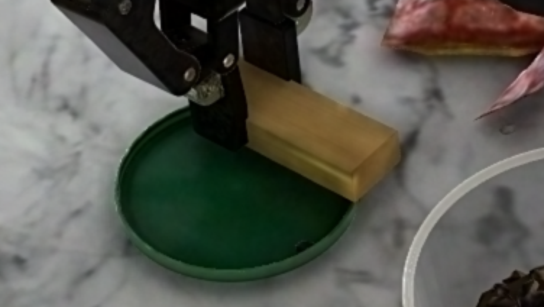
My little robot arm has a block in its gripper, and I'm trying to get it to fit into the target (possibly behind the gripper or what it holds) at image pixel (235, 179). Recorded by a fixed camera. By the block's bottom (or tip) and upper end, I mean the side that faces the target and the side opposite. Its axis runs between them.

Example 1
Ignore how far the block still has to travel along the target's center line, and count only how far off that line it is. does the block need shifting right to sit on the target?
no

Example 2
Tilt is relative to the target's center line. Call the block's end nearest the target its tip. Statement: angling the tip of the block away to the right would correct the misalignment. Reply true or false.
false

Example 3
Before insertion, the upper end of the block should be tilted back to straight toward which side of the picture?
Right

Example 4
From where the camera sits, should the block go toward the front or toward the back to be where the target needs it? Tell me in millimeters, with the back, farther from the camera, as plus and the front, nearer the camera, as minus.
-14.3 mm

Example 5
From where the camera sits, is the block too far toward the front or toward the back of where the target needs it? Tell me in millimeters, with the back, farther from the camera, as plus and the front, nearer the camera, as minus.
+14.3 mm
